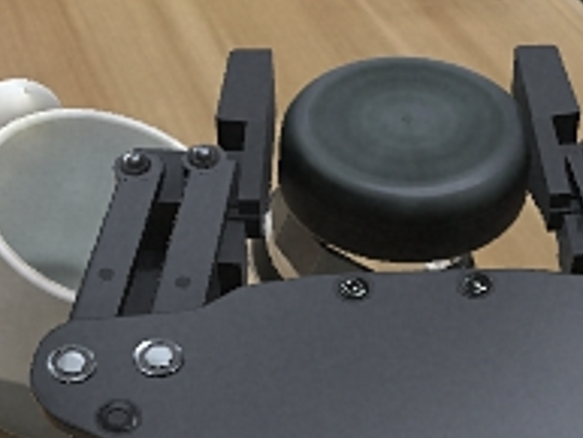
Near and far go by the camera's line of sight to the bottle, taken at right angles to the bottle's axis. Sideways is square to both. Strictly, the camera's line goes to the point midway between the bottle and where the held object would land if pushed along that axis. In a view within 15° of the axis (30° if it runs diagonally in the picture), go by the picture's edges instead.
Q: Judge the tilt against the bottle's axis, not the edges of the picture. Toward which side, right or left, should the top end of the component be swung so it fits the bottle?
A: right

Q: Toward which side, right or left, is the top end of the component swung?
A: left

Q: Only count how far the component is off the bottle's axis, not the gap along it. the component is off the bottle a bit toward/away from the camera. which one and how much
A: toward, 2 mm

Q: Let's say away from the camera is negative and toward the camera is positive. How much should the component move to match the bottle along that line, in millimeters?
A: -2 mm
